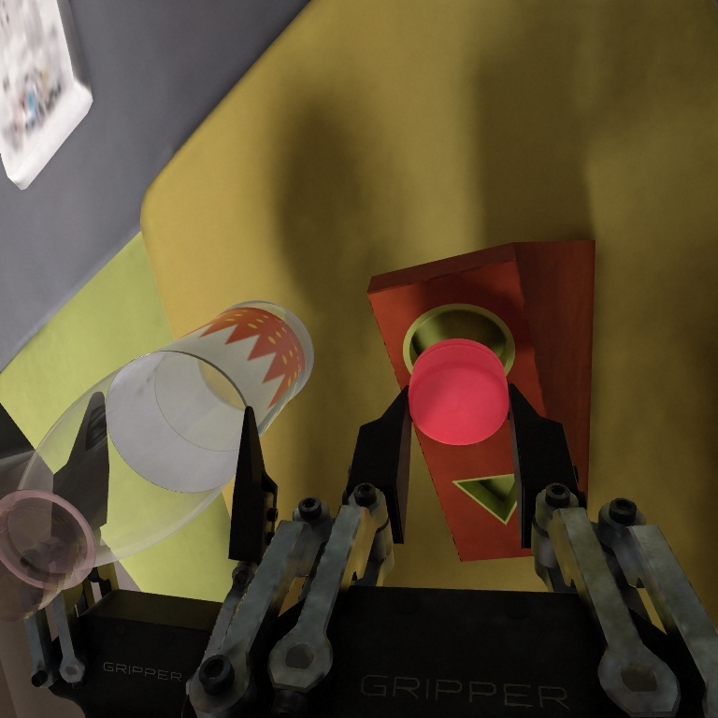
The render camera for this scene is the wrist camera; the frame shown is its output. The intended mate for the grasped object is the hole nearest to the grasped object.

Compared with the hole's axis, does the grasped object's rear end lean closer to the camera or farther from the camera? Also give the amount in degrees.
Closer, 4°

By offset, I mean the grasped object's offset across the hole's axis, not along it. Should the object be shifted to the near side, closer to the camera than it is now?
Yes

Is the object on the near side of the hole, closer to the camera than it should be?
No
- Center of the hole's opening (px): (458, 352)
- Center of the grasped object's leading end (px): (457, 379)
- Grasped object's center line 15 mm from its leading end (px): (457, 403)
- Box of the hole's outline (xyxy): [409, 309, 508, 392]
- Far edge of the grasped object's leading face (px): (457, 417)
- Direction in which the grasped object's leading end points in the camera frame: [0.16, -0.48, 0.86]
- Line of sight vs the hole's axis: 32°
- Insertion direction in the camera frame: [0.16, -0.54, 0.83]
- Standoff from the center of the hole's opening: 14 mm
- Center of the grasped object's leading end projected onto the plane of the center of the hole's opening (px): (458, 357)
